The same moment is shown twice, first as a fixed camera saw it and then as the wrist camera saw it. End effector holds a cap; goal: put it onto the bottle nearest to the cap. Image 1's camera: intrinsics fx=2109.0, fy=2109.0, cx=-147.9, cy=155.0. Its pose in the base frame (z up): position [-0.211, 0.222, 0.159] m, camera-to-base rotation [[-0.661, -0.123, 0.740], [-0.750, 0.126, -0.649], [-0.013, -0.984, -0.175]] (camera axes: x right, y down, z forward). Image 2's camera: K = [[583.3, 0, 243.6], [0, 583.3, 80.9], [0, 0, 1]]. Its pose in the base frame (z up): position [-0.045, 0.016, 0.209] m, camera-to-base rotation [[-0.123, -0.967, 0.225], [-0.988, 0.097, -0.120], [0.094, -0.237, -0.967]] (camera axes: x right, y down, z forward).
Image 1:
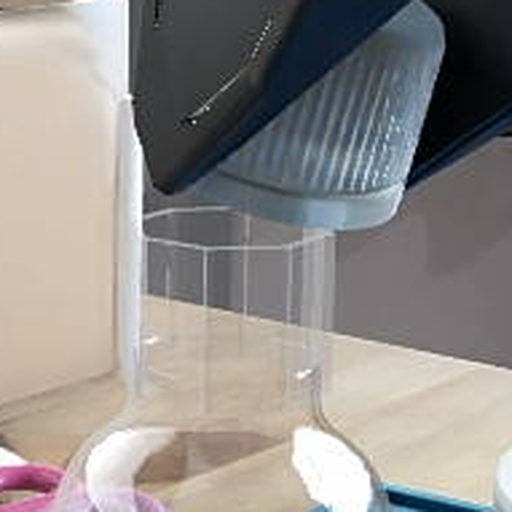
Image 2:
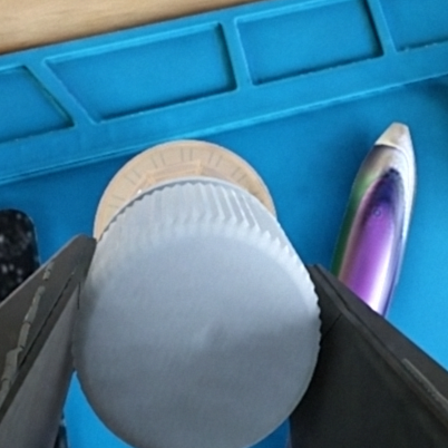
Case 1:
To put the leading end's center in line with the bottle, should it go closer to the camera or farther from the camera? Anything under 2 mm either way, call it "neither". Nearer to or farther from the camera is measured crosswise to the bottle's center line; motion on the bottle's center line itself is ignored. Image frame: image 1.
Farther
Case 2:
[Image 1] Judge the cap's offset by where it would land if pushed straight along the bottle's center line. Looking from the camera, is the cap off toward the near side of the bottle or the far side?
Near side
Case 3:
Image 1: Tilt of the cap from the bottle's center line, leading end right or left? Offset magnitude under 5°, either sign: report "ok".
Left
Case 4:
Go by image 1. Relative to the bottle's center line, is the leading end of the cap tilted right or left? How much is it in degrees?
Left, 13°
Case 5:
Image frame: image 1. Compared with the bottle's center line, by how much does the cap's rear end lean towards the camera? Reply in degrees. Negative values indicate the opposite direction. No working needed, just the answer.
10
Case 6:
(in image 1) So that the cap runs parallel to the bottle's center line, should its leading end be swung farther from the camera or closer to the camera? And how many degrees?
Closer, 10°
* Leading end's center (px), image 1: (268, 172)
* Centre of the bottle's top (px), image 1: (226, 227)
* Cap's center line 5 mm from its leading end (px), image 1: (279, 135)
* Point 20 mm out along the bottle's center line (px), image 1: (229, 69)
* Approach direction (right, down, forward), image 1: [0.01, 0.98, 0.18]
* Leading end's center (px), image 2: (192, 273)
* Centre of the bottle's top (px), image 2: (186, 233)
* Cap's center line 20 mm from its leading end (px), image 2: (199, 332)
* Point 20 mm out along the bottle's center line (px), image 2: (186, 236)
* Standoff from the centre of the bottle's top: 7.8 mm
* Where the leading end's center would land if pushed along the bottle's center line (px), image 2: (191, 269)
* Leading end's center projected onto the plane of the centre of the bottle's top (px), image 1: (267, 234)
